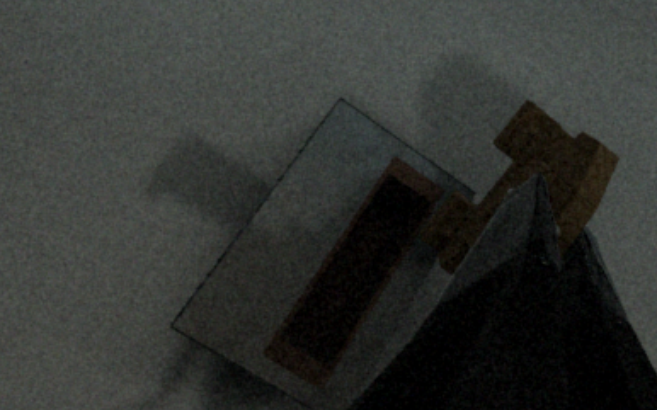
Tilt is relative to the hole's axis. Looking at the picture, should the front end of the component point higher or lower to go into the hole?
lower

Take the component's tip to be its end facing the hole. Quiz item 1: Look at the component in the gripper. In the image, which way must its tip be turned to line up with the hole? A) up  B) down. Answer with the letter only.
B

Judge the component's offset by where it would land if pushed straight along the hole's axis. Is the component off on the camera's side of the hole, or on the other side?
the other side

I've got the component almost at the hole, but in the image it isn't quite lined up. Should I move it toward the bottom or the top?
bottom
